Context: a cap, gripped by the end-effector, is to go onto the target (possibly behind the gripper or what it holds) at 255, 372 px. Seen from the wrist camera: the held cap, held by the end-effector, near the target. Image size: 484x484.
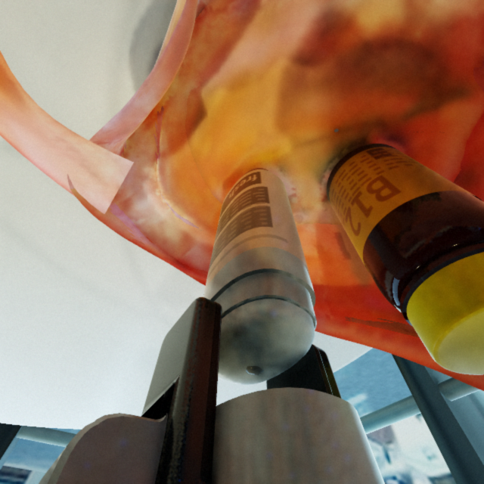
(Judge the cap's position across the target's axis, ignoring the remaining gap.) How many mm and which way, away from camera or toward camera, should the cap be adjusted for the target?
5.3 mm away from the camera.
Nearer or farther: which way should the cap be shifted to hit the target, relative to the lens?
Farther
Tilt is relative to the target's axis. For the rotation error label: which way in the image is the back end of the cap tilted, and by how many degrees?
Right, 4°
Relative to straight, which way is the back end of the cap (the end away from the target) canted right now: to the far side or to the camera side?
Camera side
